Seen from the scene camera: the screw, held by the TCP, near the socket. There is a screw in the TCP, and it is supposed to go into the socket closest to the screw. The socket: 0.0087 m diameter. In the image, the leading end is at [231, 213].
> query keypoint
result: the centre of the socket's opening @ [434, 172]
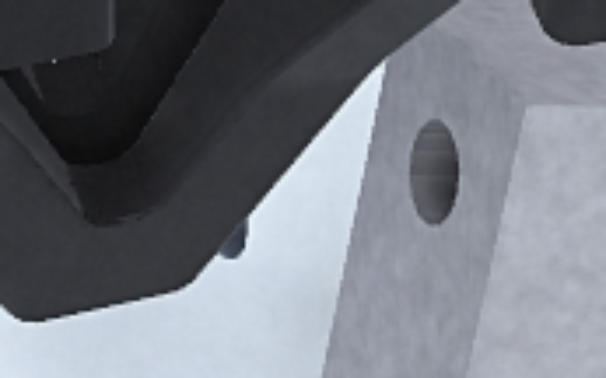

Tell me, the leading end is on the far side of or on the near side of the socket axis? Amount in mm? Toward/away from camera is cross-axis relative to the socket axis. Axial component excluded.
2.6 mm to the far side
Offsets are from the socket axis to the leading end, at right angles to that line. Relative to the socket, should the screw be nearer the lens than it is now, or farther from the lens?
Nearer
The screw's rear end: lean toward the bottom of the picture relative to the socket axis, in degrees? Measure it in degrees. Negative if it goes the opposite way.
5
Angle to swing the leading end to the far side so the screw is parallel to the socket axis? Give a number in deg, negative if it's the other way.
3
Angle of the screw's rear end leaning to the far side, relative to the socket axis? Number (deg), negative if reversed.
3
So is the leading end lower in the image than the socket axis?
yes
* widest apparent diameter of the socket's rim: 107 px
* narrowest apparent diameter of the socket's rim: 49 px
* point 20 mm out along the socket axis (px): [205, 170]
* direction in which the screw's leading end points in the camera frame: [0.88, -0.08, 0.47]
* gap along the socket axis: 16.7 mm
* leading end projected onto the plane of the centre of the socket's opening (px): [419, 214]
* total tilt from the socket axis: 6 degrees
